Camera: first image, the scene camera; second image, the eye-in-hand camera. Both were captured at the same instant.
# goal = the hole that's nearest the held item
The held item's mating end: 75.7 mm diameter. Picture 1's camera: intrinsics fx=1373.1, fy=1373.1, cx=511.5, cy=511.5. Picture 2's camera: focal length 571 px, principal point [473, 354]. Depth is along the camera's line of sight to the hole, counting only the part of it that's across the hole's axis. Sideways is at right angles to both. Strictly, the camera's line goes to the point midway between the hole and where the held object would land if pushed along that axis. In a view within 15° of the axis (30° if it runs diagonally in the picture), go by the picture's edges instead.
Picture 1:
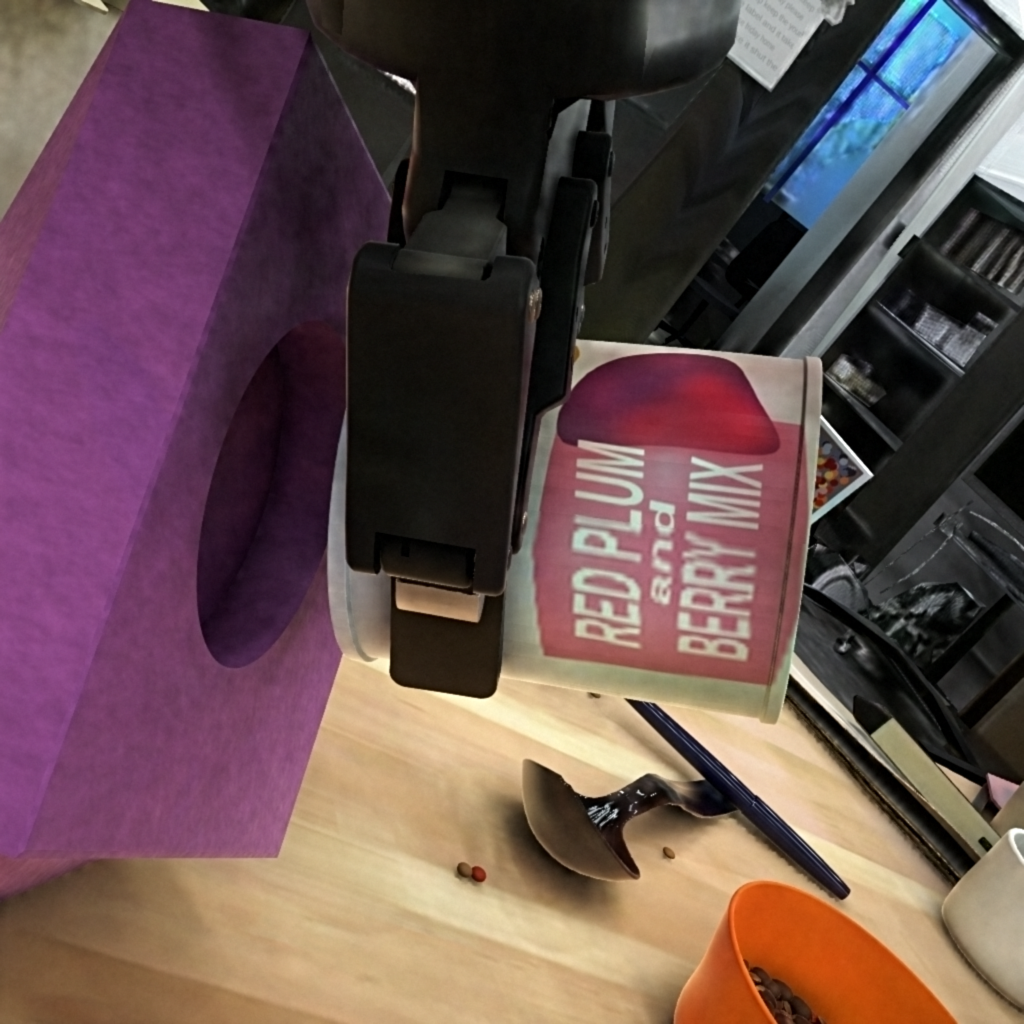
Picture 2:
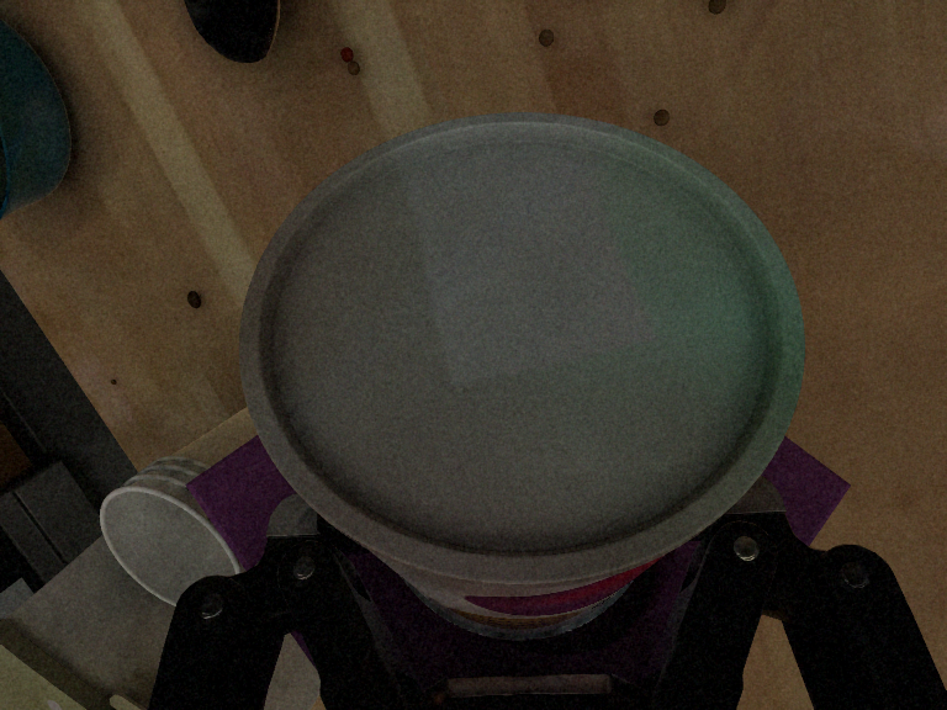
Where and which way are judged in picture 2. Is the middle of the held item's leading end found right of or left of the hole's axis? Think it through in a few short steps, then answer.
Leading end at [514, 489], hole at [548, 512]
Gap along the axis ≈ 16.9 mm
Pushed straight in, it lands at [508, 509]
Its miss has a component of 38.4 px left
Scale that way ≈ 3.36 px/mm
Offset = 38.4 / 3.36 = 11.4 mm
Answer: left
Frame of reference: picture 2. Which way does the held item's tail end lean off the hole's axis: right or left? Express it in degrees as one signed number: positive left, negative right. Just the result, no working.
4
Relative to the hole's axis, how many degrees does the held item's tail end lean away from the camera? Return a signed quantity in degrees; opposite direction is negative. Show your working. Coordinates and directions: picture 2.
Leading end at [514, 489]
50 mm back along its center line: [514, 415]
If it were straight, that would be at [541, 398]
The difference has a component of 24.8 px toward the camera
At about 4.22 px/mm, that's 24.8 / 4.22 = 5.9 mm
Its tail end leans asin(5.9 / 50) = 7° that way, so its leading end points away from the camera
Answer: -7
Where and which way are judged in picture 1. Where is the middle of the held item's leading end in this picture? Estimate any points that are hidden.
[376, 488]
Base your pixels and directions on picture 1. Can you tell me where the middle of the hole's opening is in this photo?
[282, 495]
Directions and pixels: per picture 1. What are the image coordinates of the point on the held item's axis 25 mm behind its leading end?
[487, 502]
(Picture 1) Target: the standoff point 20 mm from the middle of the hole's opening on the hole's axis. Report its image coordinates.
[369, 518]
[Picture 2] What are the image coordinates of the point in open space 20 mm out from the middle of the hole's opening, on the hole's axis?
[560, 487]
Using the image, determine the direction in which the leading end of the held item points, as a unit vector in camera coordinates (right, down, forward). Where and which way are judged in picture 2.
[0.06, 0.50, 0.86]
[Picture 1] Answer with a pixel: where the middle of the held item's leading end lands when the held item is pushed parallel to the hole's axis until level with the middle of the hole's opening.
[306, 470]
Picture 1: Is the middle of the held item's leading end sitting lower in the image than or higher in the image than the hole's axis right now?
higher
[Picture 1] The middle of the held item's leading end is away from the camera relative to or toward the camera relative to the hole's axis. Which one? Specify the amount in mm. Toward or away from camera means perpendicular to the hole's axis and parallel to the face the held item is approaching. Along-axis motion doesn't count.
10.2 mm away
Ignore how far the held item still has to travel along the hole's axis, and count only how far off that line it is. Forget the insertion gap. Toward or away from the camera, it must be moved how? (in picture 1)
Toward the camera
